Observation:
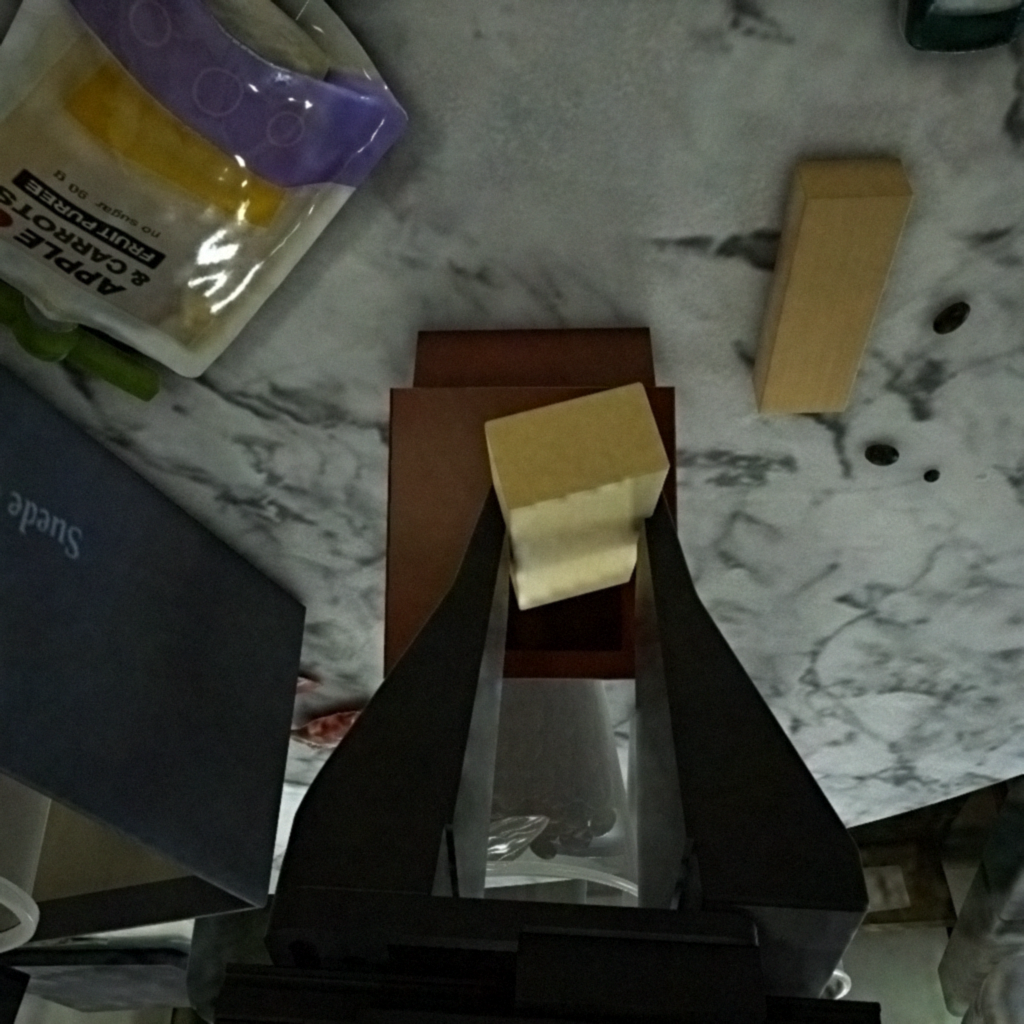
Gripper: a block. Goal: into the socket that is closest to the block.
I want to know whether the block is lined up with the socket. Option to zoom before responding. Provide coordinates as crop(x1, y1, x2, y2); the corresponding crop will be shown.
crop(380, 400, 710, 730)
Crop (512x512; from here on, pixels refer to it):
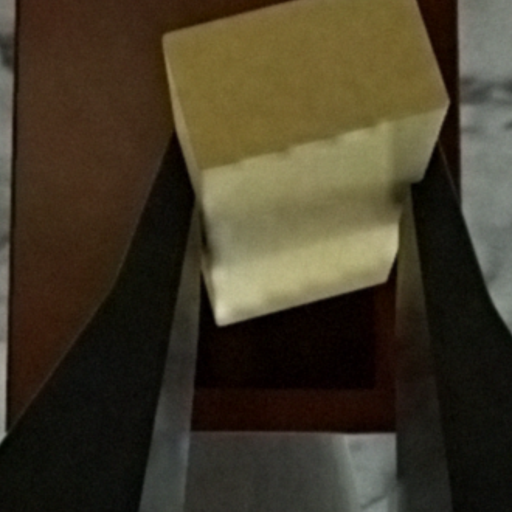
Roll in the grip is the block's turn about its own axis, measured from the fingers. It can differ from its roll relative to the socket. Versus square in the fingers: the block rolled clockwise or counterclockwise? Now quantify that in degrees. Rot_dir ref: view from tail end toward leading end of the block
18 degrees counterclockwise
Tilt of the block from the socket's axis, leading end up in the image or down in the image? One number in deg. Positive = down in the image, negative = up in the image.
9
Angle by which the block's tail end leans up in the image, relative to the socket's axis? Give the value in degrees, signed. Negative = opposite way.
9
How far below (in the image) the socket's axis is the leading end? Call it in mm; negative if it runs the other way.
-8
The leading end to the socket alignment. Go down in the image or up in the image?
down
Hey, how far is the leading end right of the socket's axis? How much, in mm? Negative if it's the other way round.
1
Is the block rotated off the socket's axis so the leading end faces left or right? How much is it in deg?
0 degrees
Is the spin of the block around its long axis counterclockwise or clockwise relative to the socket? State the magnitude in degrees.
15 degrees counterclockwise
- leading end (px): (288, 256)
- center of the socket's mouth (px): (282, 317)
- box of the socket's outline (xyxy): [176, 248, 389, 389]
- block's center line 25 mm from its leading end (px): (292, 208)
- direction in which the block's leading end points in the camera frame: [0.03, 0.30, 0.95]
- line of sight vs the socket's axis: 3 degrees
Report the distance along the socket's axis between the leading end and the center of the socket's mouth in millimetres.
Unclear from nearly end-on: roughly 0 to 11 mm. A side view would help.
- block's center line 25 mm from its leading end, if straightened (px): (292, 238)
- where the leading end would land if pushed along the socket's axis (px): (288, 260)
